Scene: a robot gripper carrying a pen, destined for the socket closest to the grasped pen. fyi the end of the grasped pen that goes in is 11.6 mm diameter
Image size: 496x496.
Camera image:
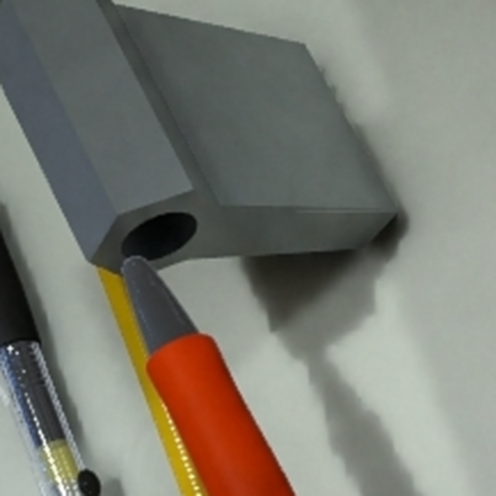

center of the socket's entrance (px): [159, 237]
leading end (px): [133, 262]
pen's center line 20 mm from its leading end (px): [187, 369]
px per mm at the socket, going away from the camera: 3.2
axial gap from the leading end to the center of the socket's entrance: 0.8 mm
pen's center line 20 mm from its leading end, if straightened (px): [186, 370]
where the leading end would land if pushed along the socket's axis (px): [130, 258]
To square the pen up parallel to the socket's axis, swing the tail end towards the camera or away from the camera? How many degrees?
1° away
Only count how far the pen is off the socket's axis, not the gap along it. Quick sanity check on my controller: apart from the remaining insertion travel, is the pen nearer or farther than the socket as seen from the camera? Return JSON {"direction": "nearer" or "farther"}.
{"direction": "farther"}
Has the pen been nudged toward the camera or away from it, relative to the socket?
Away from it
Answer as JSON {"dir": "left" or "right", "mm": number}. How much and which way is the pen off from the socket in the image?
{"dir": "left", "mm": 5.5}
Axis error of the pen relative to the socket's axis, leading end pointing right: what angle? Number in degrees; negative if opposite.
0
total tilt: 1°
